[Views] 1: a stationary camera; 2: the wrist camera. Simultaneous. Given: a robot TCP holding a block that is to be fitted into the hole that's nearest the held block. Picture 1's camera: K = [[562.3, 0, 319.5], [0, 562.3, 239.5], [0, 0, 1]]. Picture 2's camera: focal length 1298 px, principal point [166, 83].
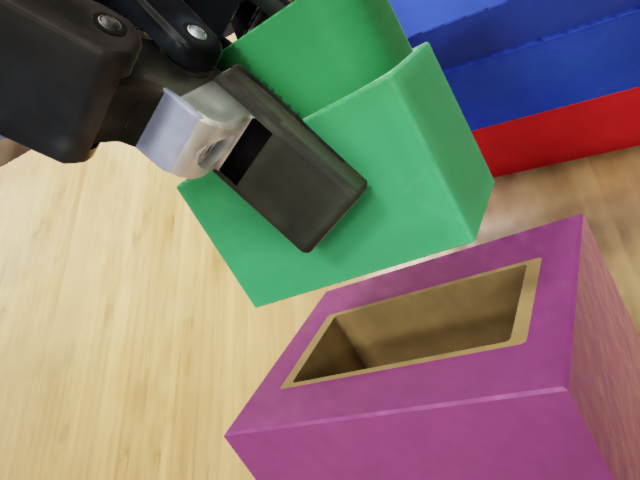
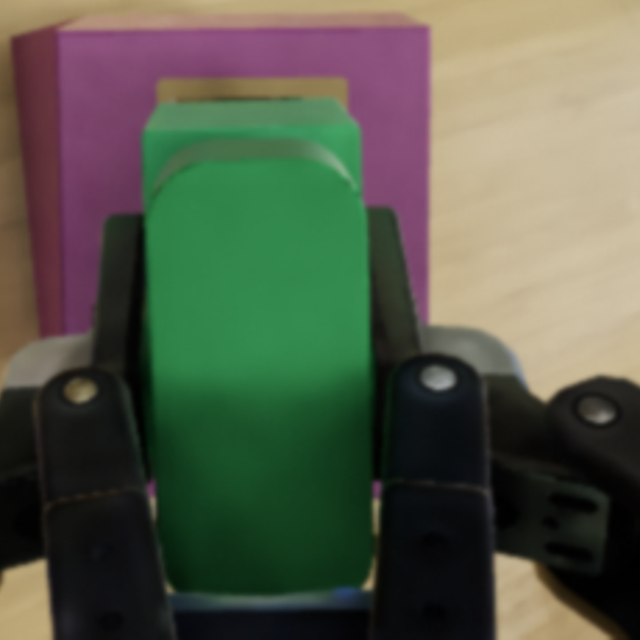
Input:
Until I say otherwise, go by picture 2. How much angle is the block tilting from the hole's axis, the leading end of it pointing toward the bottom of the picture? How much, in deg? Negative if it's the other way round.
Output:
1
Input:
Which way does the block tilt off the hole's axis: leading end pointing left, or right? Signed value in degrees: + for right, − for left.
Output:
0
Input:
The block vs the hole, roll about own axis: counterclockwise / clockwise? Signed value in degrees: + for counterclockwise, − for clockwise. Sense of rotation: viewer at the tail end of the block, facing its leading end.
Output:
1
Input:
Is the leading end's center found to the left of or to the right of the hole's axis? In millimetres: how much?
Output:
0 mm
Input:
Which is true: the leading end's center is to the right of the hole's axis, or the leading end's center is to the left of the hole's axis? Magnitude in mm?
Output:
0 mm
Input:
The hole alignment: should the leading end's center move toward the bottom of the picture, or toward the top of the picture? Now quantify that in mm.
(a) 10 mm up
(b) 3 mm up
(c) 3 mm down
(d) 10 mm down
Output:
c
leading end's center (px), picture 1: [370, 247]
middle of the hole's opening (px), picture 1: [404, 325]
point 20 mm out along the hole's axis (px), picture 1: [369, 265]
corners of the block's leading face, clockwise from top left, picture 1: [301, 250], [495, 180], [475, 241], [253, 308]
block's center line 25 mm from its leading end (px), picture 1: [323, 162]
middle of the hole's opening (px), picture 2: [253, 263]
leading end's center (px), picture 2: [252, 282]
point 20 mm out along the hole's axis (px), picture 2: [254, 291]
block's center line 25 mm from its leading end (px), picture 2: [255, 321]
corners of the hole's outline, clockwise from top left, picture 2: [166, 98], [337, 97], [337, 425], [171, 424]
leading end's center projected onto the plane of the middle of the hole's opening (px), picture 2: [250, 248]
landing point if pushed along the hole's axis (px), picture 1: [414, 322]
